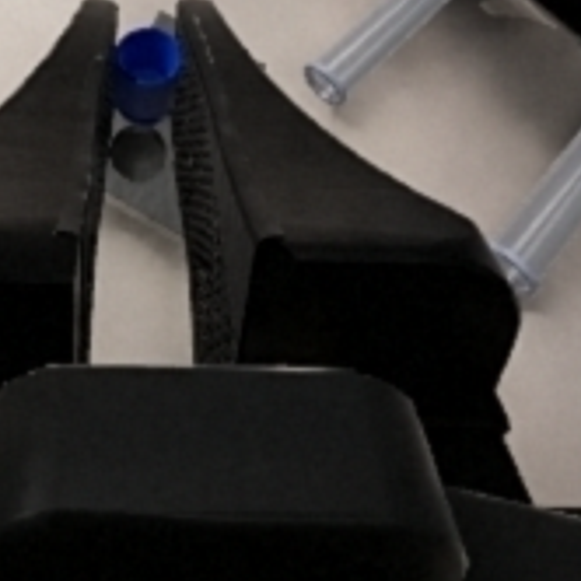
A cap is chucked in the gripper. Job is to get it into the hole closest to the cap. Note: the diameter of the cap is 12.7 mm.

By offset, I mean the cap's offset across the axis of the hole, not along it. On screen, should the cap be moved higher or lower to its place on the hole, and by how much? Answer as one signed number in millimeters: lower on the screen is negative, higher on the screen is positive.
+1.6 mm
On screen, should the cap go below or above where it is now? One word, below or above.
above
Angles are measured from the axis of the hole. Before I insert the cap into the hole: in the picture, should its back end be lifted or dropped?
Dropped
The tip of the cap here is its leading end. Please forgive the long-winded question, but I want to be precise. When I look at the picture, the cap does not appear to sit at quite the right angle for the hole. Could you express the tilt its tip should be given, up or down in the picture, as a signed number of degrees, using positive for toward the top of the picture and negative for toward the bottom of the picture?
+14°
